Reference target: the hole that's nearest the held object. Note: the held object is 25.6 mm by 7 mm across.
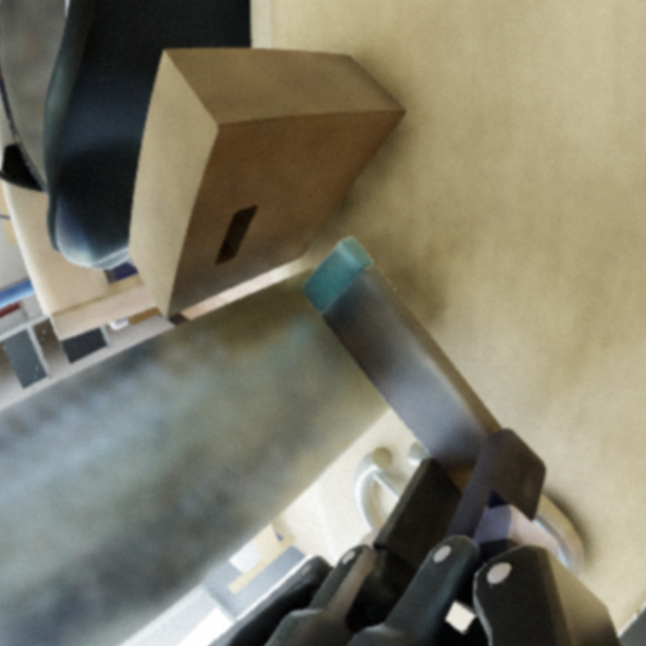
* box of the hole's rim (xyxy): [213, 204, 259, 266]
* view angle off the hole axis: 65°
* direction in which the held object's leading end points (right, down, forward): [-0.61, -0.78, 0.11]
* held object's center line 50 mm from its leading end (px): [426, 394]
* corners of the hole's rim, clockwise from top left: [235, 211], [259, 204], [234, 258], [213, 266]
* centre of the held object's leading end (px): [324, 262]
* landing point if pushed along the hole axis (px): [283, 208]
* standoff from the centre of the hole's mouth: 22 mm
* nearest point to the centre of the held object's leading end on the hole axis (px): [274, 294]
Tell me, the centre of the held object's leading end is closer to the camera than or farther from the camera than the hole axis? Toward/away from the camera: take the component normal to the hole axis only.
farther
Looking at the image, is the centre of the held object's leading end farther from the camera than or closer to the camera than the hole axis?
farther
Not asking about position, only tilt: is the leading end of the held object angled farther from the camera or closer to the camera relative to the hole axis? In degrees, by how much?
closer, 1°
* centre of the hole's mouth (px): [234, 237]
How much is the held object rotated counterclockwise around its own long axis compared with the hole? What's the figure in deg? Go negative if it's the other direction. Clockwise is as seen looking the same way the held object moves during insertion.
-6
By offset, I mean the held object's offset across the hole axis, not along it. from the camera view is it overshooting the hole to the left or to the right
to the right
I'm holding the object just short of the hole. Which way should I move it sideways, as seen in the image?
Left.
